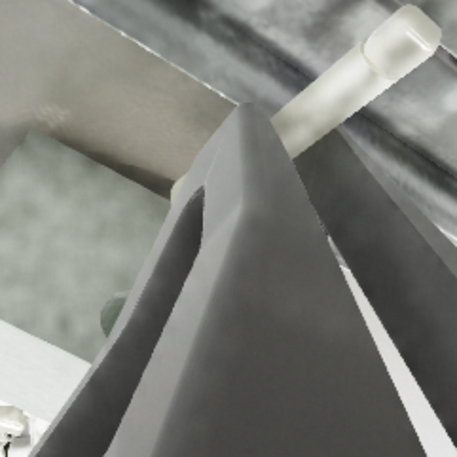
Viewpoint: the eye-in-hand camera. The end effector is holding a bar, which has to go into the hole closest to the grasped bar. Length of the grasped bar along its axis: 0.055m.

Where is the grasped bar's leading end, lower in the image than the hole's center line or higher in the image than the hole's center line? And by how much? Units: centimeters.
higher, 0.9 cm

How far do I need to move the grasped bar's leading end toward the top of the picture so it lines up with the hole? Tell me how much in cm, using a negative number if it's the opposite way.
-0.9

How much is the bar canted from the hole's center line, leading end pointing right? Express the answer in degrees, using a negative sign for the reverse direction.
-8

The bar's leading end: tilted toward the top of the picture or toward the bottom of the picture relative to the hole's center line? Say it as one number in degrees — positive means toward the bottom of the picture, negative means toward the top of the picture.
-6

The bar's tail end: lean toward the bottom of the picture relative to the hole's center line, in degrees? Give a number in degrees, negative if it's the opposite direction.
6

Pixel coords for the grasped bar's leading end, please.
(196, 207)

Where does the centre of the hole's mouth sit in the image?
(138, 322)

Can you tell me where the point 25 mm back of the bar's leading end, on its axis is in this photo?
(273, 142)

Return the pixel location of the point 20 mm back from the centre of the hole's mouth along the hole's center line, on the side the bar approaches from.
(170, 279)

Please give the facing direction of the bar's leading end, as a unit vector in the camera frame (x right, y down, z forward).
[-0.54, 0.46, 0.70]

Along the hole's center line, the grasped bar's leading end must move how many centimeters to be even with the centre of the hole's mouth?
3.1 cm

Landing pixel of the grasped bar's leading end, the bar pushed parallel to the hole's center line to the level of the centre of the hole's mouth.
(144, 282)
